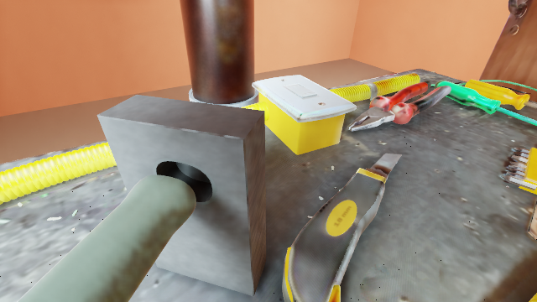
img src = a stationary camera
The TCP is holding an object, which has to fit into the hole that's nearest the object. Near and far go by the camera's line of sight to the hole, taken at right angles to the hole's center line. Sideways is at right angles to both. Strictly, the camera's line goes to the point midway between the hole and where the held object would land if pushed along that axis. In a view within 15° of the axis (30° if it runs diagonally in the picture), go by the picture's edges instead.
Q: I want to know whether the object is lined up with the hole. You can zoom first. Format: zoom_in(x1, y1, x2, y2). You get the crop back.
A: zoom_in(50, 80, 260, 290)
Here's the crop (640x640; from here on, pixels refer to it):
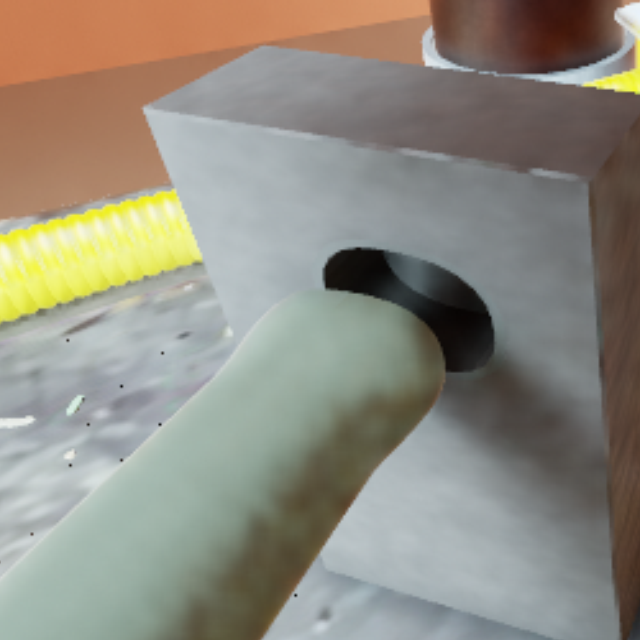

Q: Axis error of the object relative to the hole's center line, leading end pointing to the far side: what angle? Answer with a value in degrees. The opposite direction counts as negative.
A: 7

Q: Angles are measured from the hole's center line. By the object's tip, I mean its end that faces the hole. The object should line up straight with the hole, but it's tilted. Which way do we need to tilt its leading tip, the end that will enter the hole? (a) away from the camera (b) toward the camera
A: b

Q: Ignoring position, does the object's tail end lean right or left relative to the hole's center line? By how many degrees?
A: 1° right

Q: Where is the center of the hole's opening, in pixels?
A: (407, 312)

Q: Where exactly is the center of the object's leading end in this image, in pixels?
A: (367, 343)

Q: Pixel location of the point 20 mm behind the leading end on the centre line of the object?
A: (280, 443)

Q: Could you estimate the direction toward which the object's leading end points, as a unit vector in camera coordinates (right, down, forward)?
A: [0.20, -0.47, 0.86]

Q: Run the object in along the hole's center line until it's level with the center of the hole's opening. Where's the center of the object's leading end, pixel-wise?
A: (401, 304)
